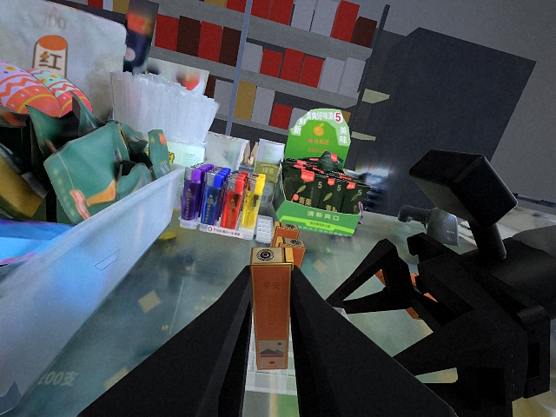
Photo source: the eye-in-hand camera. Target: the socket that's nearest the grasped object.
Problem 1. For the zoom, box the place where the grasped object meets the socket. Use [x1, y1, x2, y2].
[180, 250, 340, 410]
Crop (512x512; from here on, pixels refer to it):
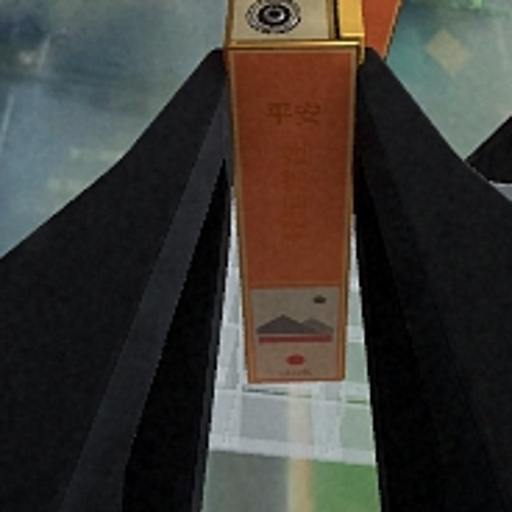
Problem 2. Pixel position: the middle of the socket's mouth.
(291, 363)
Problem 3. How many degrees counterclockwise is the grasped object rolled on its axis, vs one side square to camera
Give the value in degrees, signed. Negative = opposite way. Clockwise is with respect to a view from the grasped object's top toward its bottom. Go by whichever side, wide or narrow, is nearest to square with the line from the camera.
-0.2
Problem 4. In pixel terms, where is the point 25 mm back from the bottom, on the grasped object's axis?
(295, 270)
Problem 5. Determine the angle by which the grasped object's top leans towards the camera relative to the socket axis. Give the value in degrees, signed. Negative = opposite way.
+16.7
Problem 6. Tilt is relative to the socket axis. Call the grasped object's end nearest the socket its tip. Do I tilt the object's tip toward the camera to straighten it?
Yes.
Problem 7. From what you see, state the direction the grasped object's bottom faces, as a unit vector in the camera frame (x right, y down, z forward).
[-0.01, 0.86, 0.51]
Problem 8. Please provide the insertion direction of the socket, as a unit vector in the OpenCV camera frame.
[-0.22, 0.94, 0.28]
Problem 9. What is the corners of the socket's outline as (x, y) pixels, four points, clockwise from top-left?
(243, 327), (335, 339), (342, 401), (241, 390)
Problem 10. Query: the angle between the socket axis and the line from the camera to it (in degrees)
42.5
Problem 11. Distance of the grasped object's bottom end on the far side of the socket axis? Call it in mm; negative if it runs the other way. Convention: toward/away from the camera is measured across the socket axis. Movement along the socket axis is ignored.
-2.1
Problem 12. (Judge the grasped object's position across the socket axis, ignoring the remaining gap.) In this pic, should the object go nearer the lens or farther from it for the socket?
Farther
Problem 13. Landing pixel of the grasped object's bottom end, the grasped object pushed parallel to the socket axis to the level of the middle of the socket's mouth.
(289, 373)
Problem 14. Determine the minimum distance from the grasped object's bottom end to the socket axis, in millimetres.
2.1
